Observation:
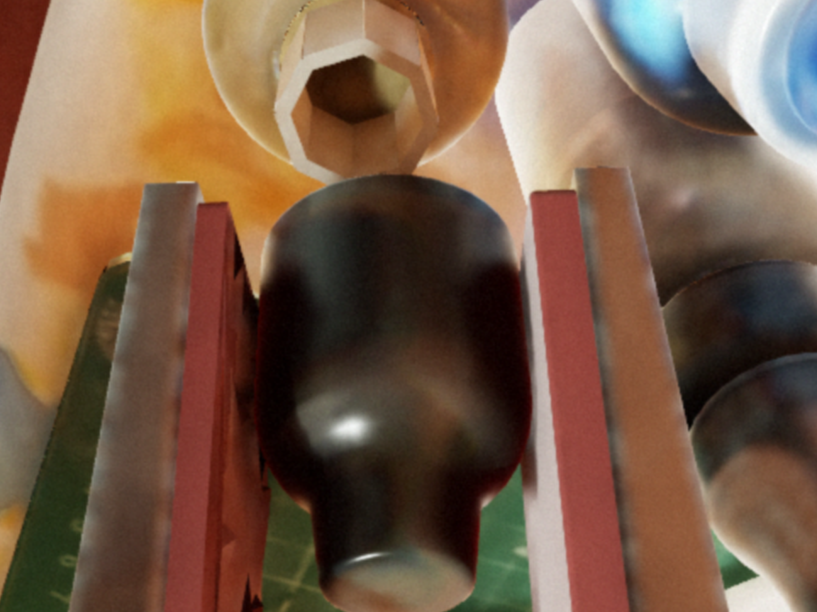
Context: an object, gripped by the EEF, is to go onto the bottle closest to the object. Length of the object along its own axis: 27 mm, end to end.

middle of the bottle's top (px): (357, 119)
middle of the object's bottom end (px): (388, 262)
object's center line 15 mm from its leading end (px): (394, 427)
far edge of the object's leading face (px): (390, 339)
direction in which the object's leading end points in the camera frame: [-0.02, -0.78, 0.62]
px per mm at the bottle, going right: 11.1
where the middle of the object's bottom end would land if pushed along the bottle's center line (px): (383, 155)
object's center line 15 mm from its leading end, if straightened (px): (395, 371)
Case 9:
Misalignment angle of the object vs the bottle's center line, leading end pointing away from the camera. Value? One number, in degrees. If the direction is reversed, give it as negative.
-20
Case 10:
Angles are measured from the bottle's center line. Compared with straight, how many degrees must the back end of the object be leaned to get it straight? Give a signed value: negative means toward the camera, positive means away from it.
-20°
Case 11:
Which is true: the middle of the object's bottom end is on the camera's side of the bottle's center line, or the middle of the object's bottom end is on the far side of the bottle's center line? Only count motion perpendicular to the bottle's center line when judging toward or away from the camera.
far side
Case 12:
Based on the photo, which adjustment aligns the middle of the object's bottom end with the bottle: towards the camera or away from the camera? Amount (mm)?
4 mm towards
